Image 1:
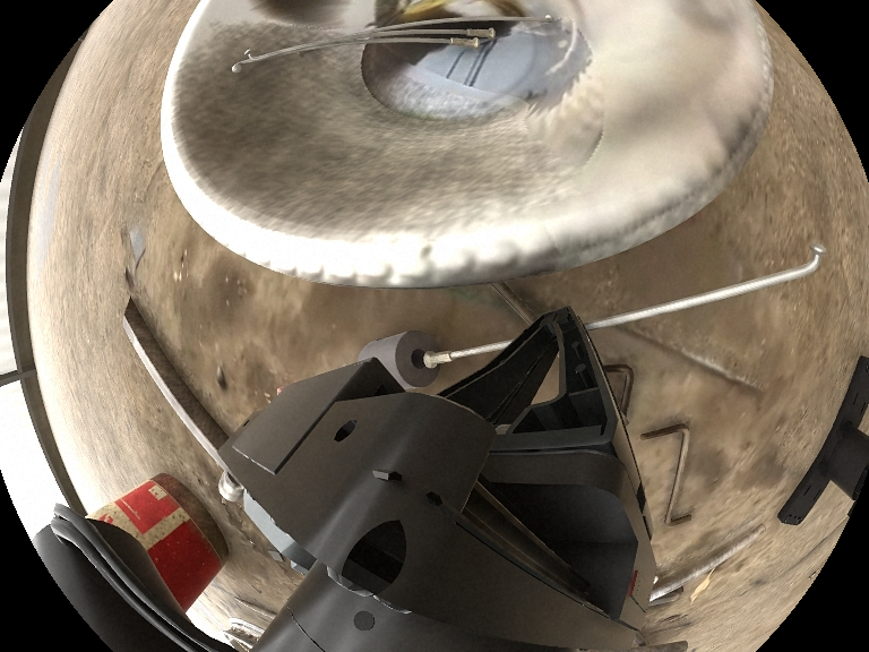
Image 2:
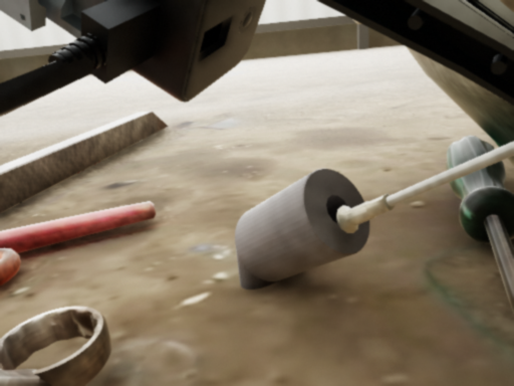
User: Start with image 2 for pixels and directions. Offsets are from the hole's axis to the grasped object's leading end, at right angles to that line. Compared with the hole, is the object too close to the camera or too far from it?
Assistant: Too close
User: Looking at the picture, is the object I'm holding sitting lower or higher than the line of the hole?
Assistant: lower
